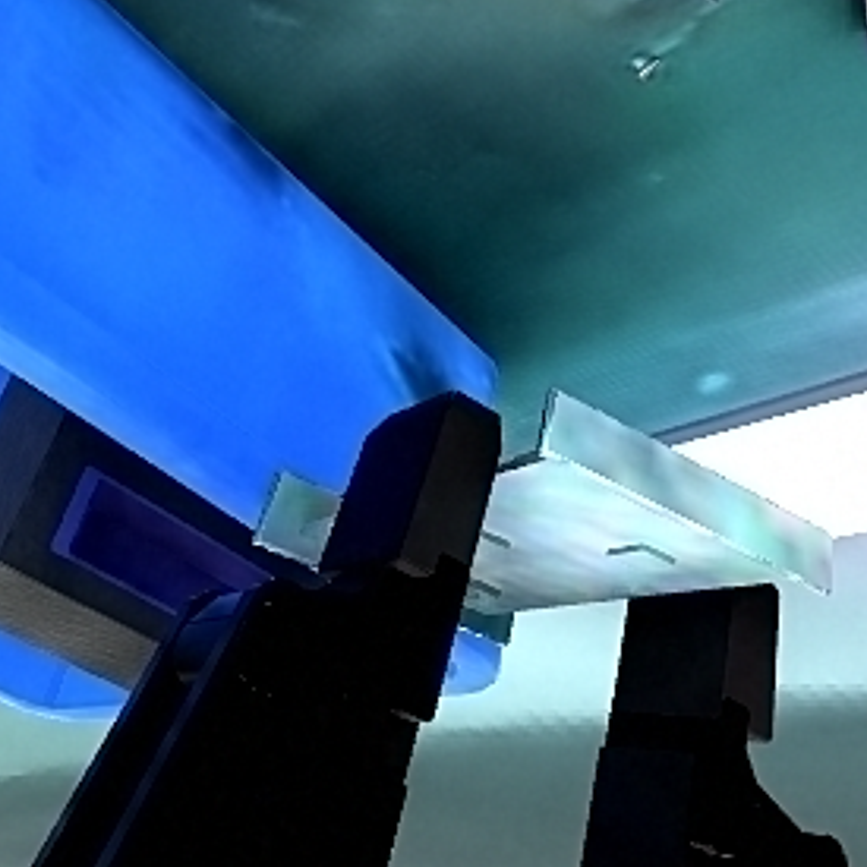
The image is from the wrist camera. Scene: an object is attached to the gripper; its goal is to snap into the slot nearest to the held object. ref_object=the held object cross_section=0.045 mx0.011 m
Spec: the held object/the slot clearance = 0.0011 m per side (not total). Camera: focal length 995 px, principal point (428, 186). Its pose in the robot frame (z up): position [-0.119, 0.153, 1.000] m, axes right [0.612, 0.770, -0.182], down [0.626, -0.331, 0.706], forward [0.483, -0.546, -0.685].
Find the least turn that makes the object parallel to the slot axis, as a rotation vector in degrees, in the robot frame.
[-8, 0, -17]
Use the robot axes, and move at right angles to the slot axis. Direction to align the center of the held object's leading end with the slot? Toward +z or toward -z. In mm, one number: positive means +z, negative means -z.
-3
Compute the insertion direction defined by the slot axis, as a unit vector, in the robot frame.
[0.00, -1.00, 0.00]
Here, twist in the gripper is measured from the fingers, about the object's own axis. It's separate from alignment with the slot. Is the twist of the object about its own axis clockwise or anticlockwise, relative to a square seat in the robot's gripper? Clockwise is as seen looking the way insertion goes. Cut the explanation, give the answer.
anticlockwise
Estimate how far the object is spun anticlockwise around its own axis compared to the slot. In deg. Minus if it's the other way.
2.1
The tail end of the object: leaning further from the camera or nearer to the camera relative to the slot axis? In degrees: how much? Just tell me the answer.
nearer, 18.5 degrees
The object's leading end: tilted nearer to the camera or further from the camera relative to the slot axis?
further
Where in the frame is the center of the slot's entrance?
(188, 573)
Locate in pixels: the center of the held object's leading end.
(392, 560)
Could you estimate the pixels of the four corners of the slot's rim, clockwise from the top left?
(99, 476), (289, 590), (271, 661), (67, 552)
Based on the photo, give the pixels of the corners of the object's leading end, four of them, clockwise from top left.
(274, 468), (516, 575), (503, 647), (249, 543)
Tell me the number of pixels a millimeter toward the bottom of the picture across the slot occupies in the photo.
6.0
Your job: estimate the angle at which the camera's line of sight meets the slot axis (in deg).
38.5 degrees
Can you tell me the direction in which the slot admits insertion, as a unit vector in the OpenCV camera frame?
[-0.77, 0.33, 0.55]
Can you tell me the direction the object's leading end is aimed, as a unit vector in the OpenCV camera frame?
[-0.53, 0.39, 0.75]
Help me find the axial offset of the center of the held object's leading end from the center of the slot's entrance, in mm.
47 mm
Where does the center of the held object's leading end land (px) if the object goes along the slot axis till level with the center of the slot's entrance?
(194, 593)
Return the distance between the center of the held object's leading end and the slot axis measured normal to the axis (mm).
4 mm
